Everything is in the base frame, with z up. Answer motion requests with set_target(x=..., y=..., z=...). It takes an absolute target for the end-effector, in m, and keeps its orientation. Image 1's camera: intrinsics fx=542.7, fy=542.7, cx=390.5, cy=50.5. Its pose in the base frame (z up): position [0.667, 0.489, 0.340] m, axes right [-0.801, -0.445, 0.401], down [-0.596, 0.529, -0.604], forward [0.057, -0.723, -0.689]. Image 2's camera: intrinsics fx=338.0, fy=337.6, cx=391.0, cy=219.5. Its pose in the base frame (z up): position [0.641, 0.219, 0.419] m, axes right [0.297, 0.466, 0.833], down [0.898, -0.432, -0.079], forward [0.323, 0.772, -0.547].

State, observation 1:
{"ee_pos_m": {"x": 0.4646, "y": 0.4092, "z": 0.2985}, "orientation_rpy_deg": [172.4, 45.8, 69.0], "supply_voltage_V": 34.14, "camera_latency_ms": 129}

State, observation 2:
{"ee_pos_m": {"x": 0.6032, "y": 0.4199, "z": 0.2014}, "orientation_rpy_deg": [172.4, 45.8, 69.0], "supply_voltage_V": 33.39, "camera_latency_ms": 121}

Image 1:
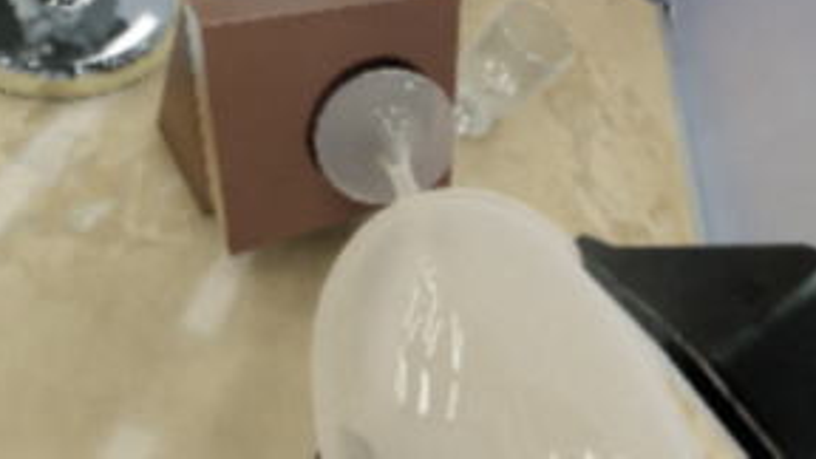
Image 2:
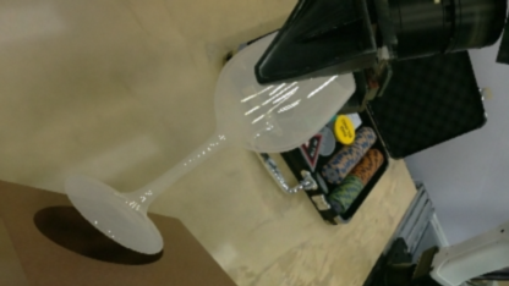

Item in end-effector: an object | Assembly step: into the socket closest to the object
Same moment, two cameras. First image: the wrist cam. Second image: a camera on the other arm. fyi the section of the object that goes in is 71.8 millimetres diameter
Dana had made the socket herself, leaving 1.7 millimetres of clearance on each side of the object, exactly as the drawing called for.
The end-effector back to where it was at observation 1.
set_target(x=0.4646, y=0.4092, z=0.2985)
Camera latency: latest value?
121 ms
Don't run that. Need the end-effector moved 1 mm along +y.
set_target(x=0.6032, y=0.4209, z=0.2014)
